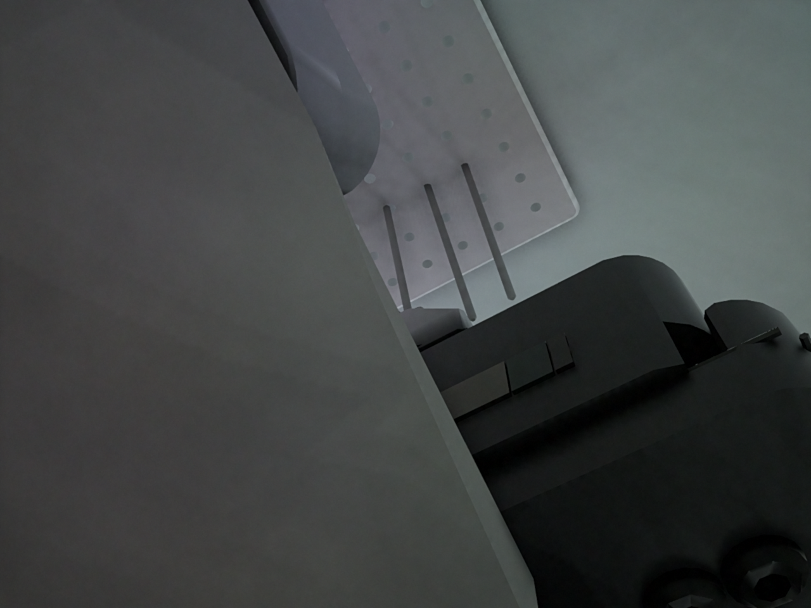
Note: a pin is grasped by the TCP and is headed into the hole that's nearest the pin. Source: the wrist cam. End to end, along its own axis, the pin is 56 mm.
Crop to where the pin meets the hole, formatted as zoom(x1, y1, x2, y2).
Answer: zoom(320, 180, 440, 300)
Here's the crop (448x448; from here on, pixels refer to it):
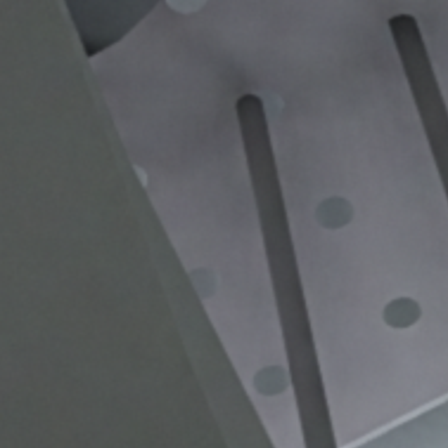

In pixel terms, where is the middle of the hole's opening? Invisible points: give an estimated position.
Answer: (262, 107)

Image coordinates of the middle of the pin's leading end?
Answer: (248, 99)

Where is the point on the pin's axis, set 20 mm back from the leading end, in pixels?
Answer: (288, 294)

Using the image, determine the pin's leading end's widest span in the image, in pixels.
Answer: 27

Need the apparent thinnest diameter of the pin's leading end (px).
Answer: 22

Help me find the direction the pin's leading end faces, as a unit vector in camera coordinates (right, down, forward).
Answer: [-0.13, -0.64, 0.76]

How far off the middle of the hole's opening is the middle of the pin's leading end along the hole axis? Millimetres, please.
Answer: 0.6 mm

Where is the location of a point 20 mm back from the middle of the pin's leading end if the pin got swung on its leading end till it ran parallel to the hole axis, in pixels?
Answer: (292, 294)

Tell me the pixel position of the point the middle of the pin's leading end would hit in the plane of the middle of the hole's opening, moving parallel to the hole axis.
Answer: (246, 94)

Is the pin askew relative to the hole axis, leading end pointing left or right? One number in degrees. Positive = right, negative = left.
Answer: 1

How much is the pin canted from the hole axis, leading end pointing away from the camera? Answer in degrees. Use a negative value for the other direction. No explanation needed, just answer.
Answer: 0

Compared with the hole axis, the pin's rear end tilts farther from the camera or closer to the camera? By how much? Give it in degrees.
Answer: 0°

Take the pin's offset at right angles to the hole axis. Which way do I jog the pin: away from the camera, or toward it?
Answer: away

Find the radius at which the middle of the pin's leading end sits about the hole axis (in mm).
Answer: 1.5
